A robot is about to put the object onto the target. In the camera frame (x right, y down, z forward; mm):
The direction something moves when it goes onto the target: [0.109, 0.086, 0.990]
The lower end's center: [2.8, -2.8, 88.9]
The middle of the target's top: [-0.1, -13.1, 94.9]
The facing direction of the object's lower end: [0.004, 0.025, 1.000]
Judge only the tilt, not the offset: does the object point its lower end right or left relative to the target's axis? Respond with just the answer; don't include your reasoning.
left
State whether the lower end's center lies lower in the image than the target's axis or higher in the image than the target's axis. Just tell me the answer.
lower
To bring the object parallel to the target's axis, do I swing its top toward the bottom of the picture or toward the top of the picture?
up
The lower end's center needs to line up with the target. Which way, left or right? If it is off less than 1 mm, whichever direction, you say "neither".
left
